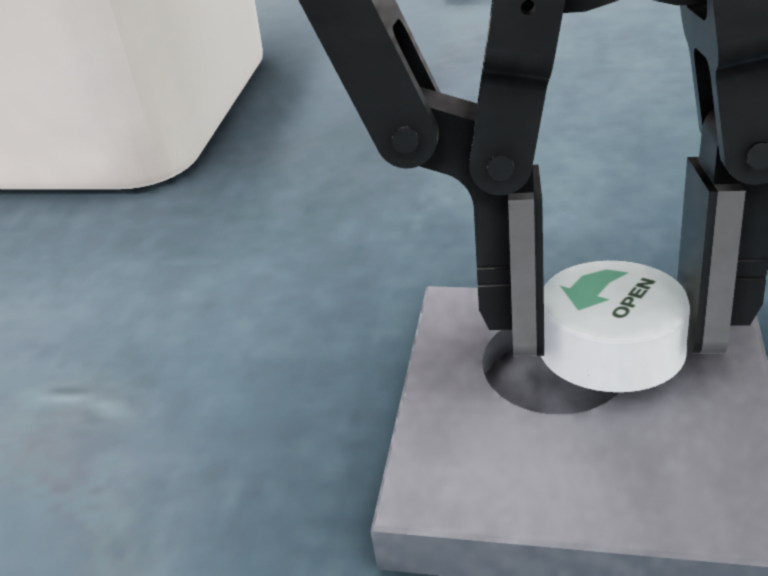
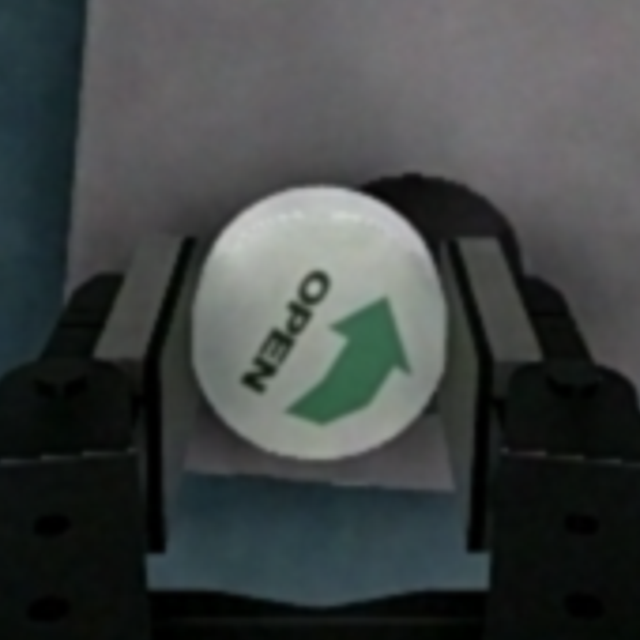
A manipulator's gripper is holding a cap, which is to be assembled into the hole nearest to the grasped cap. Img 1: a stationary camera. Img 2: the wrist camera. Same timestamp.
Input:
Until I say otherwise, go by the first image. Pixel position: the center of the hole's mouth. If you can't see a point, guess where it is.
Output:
(554, 361)
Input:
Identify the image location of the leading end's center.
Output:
(611, 347)
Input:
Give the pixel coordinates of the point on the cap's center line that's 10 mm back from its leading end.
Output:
(612, 310)
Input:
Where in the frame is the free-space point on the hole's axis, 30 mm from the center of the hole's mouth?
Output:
(557, 256)
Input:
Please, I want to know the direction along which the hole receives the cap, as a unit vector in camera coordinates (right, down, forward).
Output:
[0.10, 0.78, 0.61]
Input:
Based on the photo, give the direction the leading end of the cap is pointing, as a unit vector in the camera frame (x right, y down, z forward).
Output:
[0.10, 0.84, 0.53]
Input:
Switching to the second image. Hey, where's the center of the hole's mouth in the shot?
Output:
(412, 296)
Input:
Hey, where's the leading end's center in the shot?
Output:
(319, 305)
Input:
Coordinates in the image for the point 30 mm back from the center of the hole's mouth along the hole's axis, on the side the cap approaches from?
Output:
(430, 348)
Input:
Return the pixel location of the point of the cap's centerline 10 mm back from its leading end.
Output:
(319, 329)
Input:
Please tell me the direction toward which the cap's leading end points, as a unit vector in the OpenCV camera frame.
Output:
[-0.04, -0.18, 0.98]
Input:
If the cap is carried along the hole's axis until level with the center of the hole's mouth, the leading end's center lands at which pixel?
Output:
(319, 300)
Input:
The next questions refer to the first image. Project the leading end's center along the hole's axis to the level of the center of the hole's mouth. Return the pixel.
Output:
(610, 359)
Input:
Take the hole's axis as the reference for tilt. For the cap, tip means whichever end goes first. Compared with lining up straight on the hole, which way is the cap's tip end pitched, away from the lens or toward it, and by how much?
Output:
Toward the lens, 5.7°
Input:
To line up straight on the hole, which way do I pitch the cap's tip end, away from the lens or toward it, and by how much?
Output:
Away from the lens, 5.7°
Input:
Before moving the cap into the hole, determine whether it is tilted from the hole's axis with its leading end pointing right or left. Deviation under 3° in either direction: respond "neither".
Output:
neither
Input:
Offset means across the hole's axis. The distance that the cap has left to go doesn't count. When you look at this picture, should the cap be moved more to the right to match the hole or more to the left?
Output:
left
